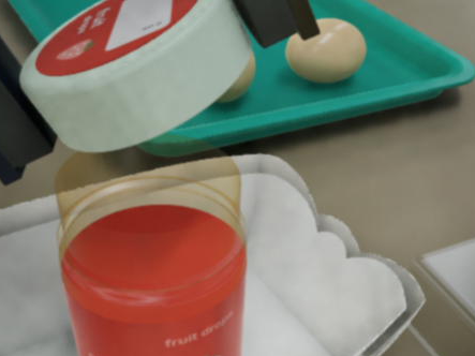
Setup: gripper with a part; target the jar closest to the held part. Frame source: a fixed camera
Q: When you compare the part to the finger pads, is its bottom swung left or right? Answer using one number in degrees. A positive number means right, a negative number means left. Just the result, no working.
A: 0
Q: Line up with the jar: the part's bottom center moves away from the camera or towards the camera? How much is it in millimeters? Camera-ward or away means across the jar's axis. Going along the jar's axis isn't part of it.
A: towards, 13 mm
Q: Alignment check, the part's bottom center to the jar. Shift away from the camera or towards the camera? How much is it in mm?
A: towards, 13 mm
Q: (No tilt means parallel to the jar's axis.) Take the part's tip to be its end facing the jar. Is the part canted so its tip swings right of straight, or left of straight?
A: Right
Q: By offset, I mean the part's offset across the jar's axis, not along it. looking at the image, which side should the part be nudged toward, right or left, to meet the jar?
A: left
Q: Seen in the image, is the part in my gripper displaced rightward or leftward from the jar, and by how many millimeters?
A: Rightward, 3 mm
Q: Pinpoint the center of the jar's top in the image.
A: [151, 177]
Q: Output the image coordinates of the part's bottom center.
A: [155, 84]
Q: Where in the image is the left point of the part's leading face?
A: [60, 128]
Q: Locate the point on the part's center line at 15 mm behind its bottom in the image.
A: [124, 33]
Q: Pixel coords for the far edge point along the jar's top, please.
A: [148, 131]
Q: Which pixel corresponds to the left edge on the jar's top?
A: [53, 181]
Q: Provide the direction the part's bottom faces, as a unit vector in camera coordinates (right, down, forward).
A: [0.32, 0.68, 0.67]
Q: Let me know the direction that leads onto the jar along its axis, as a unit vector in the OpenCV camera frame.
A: [-0.12, 0.77, 0.62]
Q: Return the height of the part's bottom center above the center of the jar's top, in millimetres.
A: 20 mm
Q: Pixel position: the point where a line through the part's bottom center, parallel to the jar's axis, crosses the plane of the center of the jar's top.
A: [160, 150]
